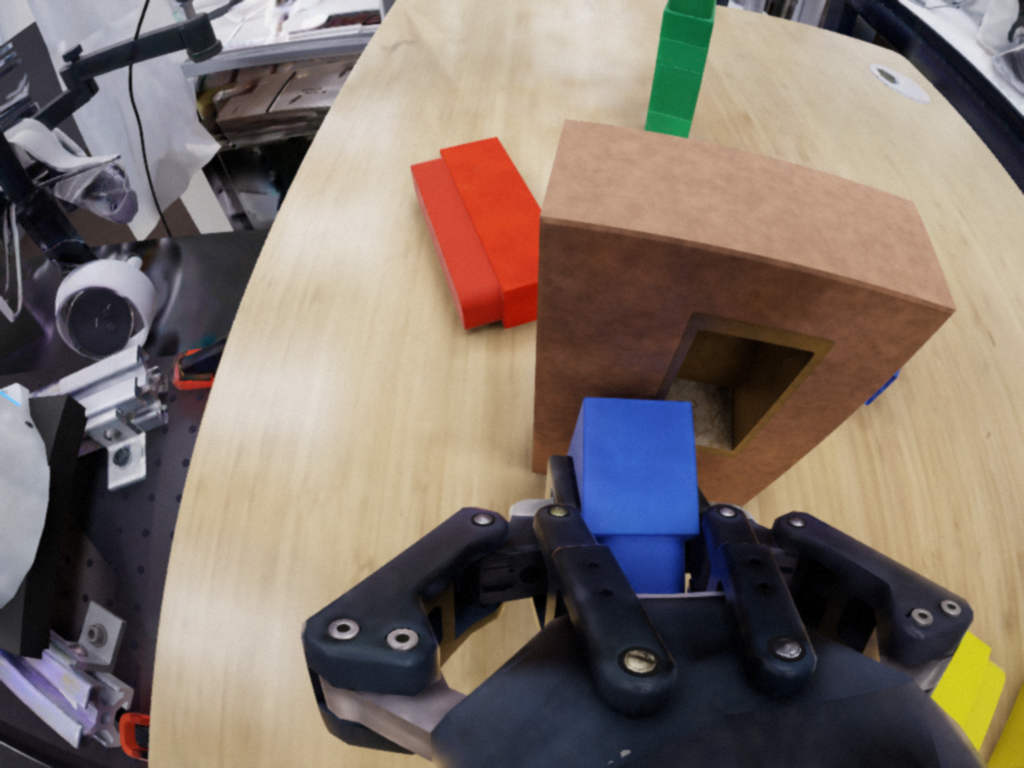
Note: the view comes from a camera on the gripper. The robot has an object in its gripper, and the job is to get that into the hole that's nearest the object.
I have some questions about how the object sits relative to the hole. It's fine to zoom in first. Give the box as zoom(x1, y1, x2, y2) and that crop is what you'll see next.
zoom(330, 150, 900, 720)
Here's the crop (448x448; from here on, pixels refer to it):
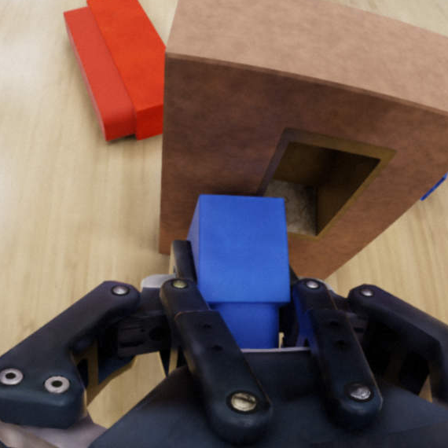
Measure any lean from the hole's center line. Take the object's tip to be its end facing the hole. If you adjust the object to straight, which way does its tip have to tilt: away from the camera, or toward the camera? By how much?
Away from the camera, 6 degrees
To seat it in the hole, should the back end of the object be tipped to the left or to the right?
left
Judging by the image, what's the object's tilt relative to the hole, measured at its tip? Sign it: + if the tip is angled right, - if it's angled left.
-7°
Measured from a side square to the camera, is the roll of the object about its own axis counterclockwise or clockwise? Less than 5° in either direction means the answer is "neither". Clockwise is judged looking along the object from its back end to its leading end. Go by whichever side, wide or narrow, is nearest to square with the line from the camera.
Clockwise
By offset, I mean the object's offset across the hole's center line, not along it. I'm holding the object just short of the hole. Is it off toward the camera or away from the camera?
It's off away from the camera.
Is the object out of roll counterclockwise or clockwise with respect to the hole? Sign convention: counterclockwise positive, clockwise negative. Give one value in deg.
-1
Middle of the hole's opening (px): (306, 197)
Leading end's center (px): (227, 225)
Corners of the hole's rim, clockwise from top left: (289, 140), (382, 159), (316, 236), (248, 225)
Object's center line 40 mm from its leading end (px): (227, 320)
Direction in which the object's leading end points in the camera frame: [0.06, -0.90, 0.43]
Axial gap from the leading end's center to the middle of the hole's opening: 5 mm
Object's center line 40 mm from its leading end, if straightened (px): (214, 318)
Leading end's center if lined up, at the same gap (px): (306, 208)
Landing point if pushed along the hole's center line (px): (228, 216)
